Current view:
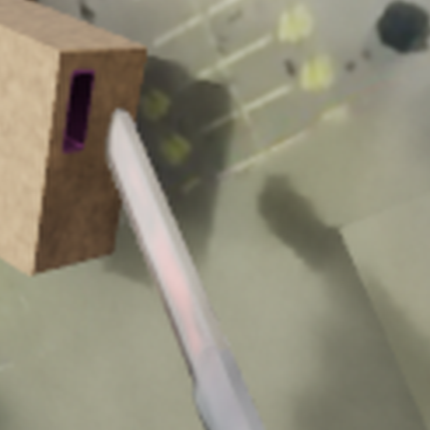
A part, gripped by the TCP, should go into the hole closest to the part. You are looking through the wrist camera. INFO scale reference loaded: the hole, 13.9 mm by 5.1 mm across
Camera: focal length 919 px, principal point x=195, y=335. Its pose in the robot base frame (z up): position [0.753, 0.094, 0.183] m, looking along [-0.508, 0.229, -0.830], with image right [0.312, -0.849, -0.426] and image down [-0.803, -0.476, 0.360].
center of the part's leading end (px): x=113, y=126
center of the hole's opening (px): x=78, y=111
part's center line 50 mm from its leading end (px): x=202, y=345
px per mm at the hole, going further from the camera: 3.8
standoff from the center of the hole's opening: 9.2 mm
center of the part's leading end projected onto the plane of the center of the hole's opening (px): x=78, y=110
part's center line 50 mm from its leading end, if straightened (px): x=347, y=236
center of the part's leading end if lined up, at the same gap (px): x=113, y=128
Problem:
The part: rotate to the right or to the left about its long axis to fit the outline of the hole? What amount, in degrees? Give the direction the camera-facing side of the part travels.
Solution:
right, 9 degrees
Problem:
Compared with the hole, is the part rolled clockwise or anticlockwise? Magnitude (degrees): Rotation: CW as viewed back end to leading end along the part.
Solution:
anticlockwise, 9 degrees
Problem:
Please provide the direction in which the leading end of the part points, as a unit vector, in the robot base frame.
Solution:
[0.23, 0.76, -0.61]
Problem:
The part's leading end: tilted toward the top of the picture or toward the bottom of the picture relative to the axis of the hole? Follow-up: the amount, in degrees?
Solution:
up, 28 degrees
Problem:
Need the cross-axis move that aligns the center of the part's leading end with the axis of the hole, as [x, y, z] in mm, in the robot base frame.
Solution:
[-0.3, -0.1, -0.1]
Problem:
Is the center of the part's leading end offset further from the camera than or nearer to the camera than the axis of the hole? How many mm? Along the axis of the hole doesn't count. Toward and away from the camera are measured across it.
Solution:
nearer, 0.2 mm
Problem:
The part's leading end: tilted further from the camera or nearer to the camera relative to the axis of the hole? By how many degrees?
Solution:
further, 16 degrees
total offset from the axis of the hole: 0.3 mm
